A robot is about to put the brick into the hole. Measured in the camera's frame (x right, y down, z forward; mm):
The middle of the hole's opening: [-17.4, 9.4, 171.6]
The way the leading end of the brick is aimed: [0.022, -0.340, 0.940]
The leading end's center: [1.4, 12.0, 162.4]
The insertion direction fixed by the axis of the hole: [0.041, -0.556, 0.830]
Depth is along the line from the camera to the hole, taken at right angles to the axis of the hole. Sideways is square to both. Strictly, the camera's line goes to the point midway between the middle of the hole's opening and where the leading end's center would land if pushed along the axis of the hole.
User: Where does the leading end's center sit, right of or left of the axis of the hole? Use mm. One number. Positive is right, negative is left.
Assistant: 18.6
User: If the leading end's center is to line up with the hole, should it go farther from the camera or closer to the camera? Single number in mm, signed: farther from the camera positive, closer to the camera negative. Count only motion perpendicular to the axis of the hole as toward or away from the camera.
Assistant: 5.4
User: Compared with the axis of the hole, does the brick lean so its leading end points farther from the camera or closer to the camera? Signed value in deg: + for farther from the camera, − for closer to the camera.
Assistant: 14
